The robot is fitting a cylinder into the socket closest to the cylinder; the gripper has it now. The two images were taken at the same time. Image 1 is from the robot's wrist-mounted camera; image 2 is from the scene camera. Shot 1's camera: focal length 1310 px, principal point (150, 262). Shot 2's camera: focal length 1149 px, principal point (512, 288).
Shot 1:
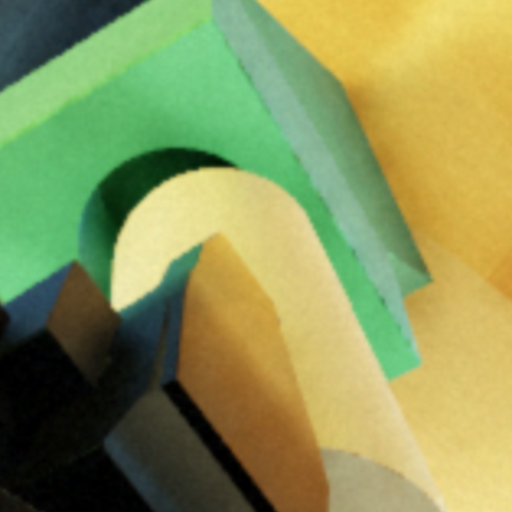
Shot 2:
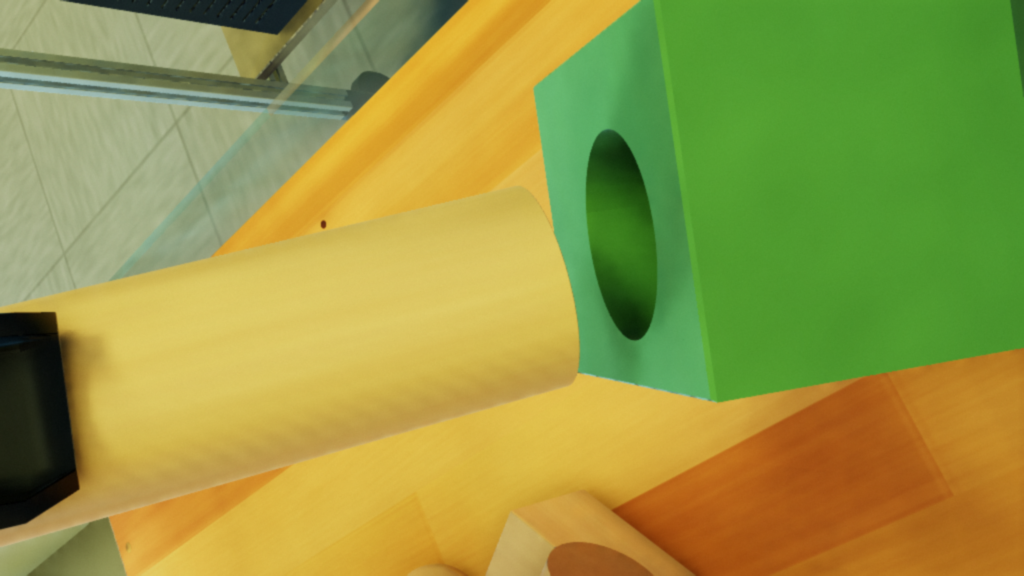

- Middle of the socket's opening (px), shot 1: (178, 245)
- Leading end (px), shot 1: (217, 269)
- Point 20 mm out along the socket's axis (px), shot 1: (172, 298)
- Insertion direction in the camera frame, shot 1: [0.06, -0.37, 0.93]
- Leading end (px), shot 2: (540, 286)
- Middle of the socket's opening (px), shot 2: (618, 235)
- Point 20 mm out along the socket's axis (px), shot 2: (482, 255)
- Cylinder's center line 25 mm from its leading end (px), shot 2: (370, 330)
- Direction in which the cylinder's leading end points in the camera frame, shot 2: [0.94, -0.24, 0.24]
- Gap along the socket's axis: 11.9 mm
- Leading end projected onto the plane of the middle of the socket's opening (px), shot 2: (619, 274)
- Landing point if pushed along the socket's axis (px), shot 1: (217, 239)
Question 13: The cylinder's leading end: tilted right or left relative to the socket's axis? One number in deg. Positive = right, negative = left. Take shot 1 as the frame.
-4
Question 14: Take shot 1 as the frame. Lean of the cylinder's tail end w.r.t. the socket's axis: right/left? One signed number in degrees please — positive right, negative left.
4
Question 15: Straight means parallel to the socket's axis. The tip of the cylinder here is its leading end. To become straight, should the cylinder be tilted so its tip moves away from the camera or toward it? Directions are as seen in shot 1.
It should be tilted so its tip moves toward the camera.
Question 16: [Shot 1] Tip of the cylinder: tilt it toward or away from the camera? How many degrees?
Toward, 5°
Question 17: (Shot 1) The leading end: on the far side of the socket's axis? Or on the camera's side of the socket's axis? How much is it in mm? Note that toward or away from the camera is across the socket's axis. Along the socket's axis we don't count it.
1.2 mm to the camera's side
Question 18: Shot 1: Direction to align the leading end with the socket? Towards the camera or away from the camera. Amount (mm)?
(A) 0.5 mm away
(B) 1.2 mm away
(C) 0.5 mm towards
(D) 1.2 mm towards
B
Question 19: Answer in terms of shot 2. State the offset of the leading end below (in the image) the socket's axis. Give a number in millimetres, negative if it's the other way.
5.5
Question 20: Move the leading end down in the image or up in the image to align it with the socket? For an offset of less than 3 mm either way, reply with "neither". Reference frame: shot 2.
Up
